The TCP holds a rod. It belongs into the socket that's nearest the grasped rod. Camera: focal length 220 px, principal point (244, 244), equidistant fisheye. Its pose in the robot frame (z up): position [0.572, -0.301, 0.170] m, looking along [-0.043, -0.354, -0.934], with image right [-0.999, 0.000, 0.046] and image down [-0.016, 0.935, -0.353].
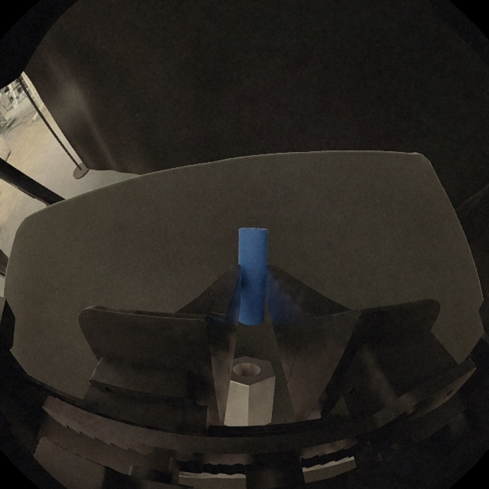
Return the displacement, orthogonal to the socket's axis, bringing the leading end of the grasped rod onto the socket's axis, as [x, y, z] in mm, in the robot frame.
[1.8, -0.6, -1.7]
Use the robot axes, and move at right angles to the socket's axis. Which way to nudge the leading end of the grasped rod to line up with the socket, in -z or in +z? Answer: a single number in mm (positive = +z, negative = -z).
-1.7
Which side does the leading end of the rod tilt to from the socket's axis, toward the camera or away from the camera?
away
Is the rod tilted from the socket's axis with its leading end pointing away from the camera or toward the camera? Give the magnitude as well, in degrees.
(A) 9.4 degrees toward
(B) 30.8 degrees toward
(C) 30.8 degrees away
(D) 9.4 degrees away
D
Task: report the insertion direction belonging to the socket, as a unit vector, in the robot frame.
[0.00, 0.94, -0.34]
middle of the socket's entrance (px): (246, 369)
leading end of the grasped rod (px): (251, 320)
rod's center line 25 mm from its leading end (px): (252, 278)
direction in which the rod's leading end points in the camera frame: [-0.02, 0.99, 0.15]
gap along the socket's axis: 32.9 mm
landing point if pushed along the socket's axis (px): (250, 370)
